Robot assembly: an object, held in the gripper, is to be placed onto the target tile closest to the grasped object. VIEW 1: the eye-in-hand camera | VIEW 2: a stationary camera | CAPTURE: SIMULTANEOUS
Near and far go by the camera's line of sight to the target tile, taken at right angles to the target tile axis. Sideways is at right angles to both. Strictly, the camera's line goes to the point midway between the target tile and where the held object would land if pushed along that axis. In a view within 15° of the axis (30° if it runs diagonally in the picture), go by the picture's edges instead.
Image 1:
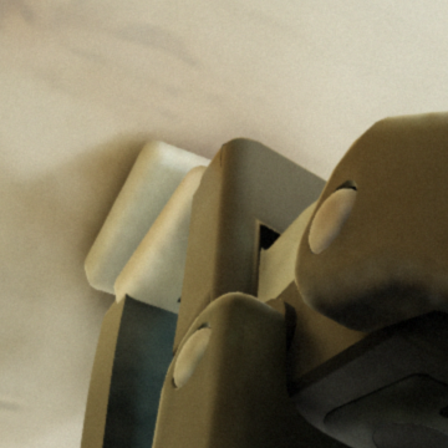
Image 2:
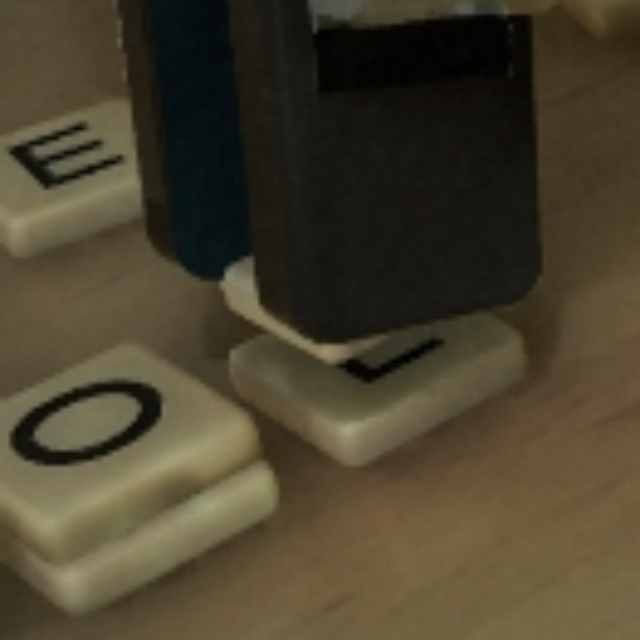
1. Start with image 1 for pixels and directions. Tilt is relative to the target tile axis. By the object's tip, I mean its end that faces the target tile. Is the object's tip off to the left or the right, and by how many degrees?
The right, 4°
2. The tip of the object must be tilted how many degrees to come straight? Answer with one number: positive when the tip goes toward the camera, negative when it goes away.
-6°
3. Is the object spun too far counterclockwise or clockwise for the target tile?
Clockwise
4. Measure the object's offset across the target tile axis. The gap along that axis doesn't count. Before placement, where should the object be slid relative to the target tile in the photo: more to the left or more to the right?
It should be slid more to the left.
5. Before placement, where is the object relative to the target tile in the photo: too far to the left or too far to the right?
It's too far to the right.
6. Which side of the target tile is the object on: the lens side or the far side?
the lens side
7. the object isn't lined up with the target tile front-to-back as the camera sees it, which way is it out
forward, toward the camera
